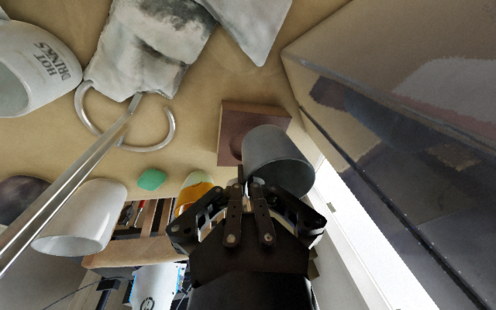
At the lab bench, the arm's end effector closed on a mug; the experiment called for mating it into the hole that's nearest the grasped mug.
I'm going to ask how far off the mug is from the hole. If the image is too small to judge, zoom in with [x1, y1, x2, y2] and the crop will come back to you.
[180, 80, 330, 230]
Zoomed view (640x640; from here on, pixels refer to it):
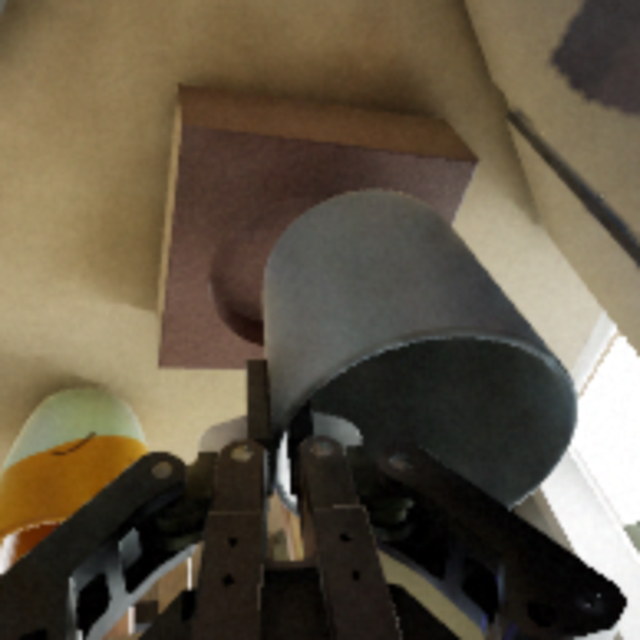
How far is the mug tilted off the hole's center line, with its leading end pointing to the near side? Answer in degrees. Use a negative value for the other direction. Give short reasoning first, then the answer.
If it were straight, the mug would be seen about 41° from end-on
It's seen about 36° from end-on
Its back end leans 41 - 36 = 5° to the near side, so its leading end points to the far side
Answer: -5
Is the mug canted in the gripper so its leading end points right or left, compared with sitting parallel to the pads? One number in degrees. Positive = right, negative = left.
-3
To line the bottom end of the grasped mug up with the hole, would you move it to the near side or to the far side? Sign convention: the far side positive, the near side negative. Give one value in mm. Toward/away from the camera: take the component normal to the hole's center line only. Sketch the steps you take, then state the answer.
Leading end at (361, 279), hole at (305, 280)
Gap along the axis ≈ 29.0 mm
Pushed straight in, it lands at (344, 238)
Its miss has a component of 25.3 px to the near side
Scale that way ≈ 1.81 px/mm
Offset = 25.3 / 1.81 = 14.0 mm
Answer: 14.0
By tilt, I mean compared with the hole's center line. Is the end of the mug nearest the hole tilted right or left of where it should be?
right
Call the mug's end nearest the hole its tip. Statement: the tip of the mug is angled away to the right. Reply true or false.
true
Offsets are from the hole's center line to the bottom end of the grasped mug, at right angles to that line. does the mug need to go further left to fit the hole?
yes
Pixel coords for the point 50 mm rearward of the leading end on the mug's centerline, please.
(392, 362)
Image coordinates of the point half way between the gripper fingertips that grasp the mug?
(276, 384)
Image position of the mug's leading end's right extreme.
(458, 246)
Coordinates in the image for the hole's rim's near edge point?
(274, 202)
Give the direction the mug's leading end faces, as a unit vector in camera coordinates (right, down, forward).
[-0.11, -0.60, 0.79]
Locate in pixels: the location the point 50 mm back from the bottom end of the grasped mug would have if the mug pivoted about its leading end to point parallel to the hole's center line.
(399, 369)
